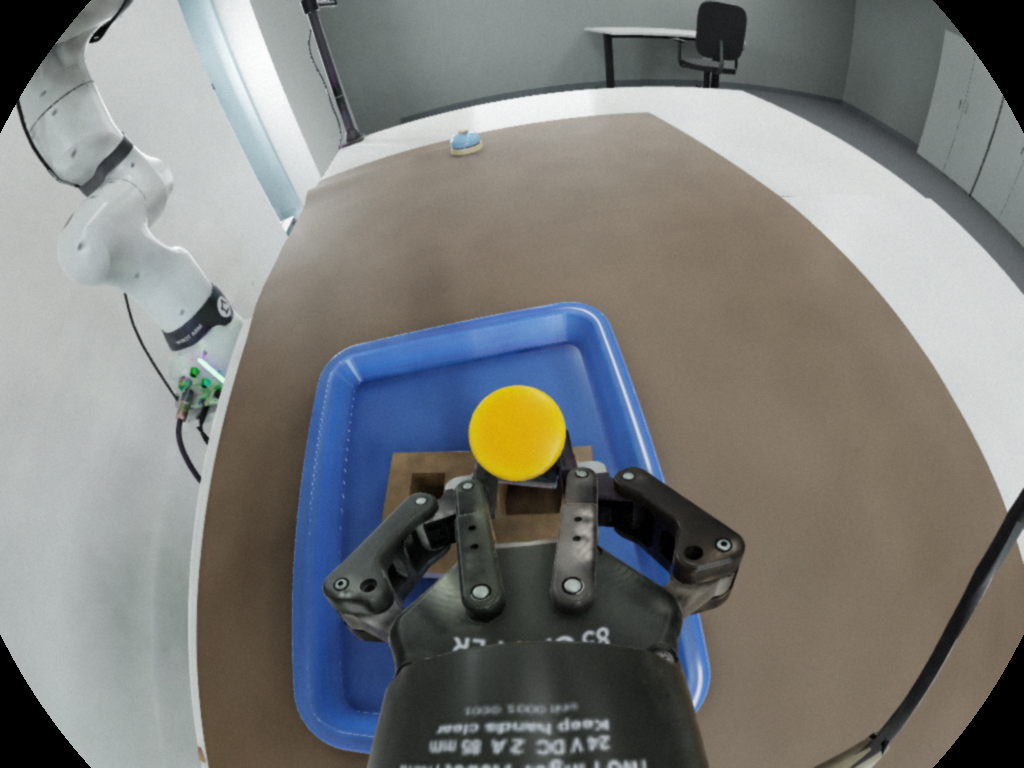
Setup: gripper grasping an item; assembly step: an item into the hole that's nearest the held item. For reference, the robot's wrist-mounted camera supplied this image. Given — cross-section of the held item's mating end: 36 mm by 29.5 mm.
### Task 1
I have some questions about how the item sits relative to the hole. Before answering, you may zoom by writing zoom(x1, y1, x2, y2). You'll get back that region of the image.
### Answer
zoom(400, 270, 690, 560)
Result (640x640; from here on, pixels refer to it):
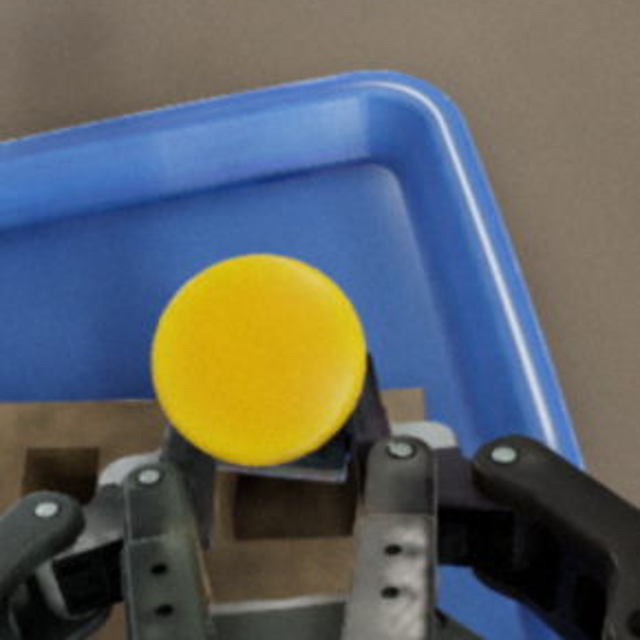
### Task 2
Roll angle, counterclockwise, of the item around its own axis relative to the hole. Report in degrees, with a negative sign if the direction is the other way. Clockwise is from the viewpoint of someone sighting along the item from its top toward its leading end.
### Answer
-7
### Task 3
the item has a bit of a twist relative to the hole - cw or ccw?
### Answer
cw
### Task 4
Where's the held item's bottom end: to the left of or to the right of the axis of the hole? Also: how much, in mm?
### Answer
Right, 4.5 mm
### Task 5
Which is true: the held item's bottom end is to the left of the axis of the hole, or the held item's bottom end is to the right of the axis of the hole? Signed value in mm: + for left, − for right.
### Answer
-4.5
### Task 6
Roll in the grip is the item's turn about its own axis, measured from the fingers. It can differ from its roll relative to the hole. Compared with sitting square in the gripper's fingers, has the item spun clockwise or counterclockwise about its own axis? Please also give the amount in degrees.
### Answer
Clockwise, 13°
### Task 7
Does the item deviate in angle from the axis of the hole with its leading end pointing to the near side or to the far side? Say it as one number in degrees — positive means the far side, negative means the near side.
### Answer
+15
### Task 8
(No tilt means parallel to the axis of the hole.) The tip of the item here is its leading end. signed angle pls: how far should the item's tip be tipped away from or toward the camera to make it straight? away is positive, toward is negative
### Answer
-15°
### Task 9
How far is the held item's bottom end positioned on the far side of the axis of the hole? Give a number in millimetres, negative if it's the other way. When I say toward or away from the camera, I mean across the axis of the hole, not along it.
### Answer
+4.9
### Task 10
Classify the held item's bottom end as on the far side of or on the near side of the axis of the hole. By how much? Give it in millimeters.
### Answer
Far side, 4.9 mm
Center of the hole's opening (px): [287, 482]
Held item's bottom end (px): [288, 424]
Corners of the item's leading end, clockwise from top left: [229, 365], [360, 377], [350, 484], [215, 470]
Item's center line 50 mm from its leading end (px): [270, 385]
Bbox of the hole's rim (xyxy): [215, 424, 360, 540]
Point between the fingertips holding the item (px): [277, 396]
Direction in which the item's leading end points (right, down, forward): [0.12, 0.35, 0.93]
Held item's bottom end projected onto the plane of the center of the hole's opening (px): [298, 462]
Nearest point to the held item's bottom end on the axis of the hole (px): [276, 445]
